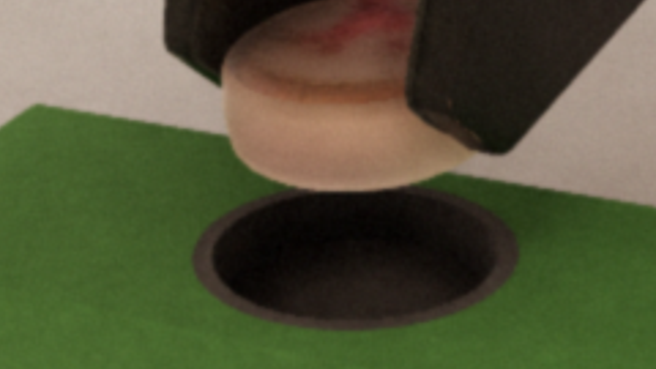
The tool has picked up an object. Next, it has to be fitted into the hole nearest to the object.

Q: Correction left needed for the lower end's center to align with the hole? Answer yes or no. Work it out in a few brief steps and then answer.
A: Lower end at [363, 135], hole at [353, 250]
Gap along the axis ≈ 11.9 mm
Pushed straight in, it lands at [364, 243]
Its miss has a component of 11.6 px right
Scale that way ≈ 10.03 px/mm
Offset = 11.6 / 10.03 = 1.2 mm
Answer: yes

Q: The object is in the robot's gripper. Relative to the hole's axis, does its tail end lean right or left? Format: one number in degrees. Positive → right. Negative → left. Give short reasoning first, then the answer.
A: Lower end at [363, 135]
10 mm back along its center line: [357, 40]
If it were straight, that would be at [363, 38]
The difference has a component of 5.6 px left
At about 10.65 px/mm, that's 5.6 / 10.65 = 0.5 mm
Its tail end leans asin(0.5 / 10) = 3° that way, so its lower end points right
Answer: -3

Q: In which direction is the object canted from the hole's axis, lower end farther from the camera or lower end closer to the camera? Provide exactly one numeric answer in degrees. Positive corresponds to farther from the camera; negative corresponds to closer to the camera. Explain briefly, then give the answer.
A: If it were straight, the object would be seen about 66° from end-on
It's seen about 64° from end-on
Its tail end leans 66 - 64 = 2° closer to the camera, so its lower end points farther from the camera
Answer: 2

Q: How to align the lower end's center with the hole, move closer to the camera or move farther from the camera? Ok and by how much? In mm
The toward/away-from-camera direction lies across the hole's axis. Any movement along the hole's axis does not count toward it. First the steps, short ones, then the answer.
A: Lower end at [363, 135], hole at [353, 250]
Gap along the axis ≈ 11.9 mm
Pushed straight in, it lands at [364, 243]
Its miss has a component of 6.7 px farther from the camera
Scale that way ≈ 4.54 px/mm
Offset = 6.7 / 4.54 = 1.5 mm
Answer: 1.5 mm closer
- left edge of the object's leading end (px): [231, 145]
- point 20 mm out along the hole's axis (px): [351, 64]
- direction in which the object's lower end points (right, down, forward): [0.15, 0.82, 0.55]
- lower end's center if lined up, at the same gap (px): [352, 141]
